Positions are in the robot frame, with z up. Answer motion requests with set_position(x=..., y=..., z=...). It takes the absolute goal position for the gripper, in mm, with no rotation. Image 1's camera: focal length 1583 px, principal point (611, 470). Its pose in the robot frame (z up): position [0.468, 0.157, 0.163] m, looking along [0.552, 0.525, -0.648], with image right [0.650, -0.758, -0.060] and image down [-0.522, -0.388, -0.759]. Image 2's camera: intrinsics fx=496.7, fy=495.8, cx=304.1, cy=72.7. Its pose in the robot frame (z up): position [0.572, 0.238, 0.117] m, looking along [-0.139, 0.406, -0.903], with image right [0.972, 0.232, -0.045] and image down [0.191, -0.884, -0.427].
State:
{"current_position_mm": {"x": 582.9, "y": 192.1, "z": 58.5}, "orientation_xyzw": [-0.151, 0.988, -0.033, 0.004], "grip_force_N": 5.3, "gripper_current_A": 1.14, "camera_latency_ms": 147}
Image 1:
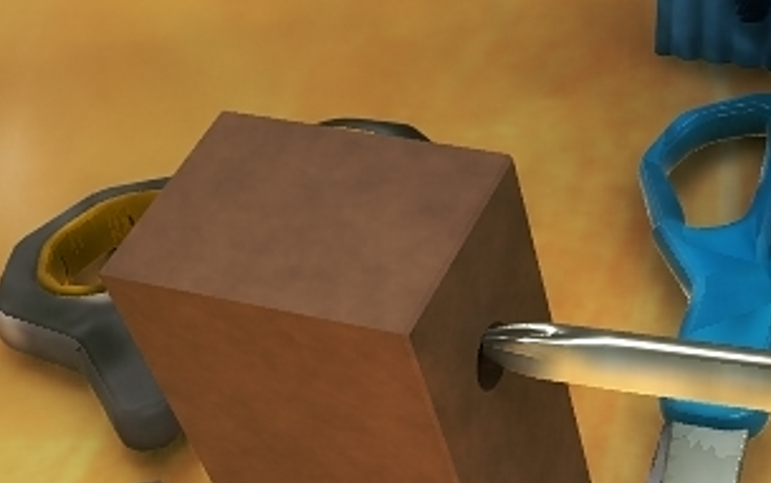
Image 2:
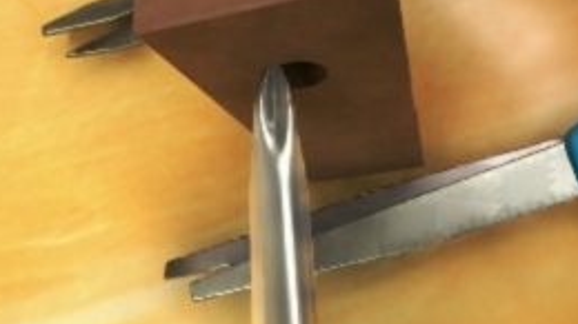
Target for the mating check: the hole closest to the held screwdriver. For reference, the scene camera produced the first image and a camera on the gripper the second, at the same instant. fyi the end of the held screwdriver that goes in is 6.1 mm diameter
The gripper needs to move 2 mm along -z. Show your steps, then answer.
Now at {"x": 582.9, "y": 192.1, "z": 58.5}
Move by {"x": 0.0, "y": 0.0, "z": -2.0}
x: 582.9 + 0.0 = 582.9
y: 192.1 + 0.0 = 192.1
z: 58.5 - 2.0 = 56.5
Answer: set_position(x=582.9, y=192.1, z=56.5)

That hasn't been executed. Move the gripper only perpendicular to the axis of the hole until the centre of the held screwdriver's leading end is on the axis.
set_position(x=585.5, y=193.0, z=54.5)
